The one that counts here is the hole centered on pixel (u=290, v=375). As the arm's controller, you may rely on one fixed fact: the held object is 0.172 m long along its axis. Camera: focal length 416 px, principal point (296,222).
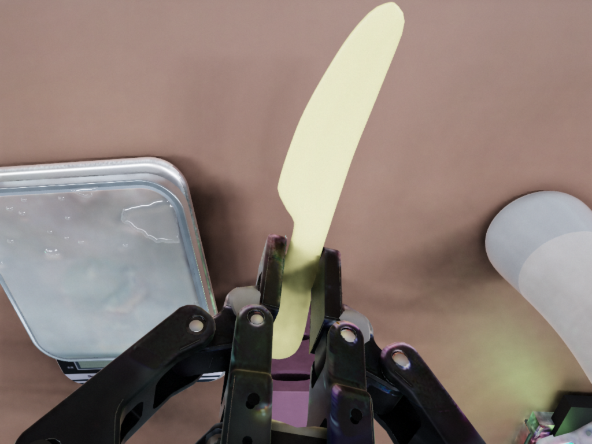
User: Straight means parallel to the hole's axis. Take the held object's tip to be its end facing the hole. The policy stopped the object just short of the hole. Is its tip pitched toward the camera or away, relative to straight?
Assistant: Its tip is pitched away from the camera.

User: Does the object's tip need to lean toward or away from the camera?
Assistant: It needs to lean toward the camera.

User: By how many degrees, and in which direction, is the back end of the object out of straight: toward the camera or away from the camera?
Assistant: 10.5°, toward the camera

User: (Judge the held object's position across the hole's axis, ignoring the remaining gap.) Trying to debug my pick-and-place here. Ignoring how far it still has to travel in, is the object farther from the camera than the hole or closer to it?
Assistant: Closer

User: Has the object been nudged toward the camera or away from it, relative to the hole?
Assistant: Toward it

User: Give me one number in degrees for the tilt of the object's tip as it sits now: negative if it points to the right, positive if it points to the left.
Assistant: +11.6°

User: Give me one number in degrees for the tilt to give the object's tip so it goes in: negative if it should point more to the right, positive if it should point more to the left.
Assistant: -11.6°

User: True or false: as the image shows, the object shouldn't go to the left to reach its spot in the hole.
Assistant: True
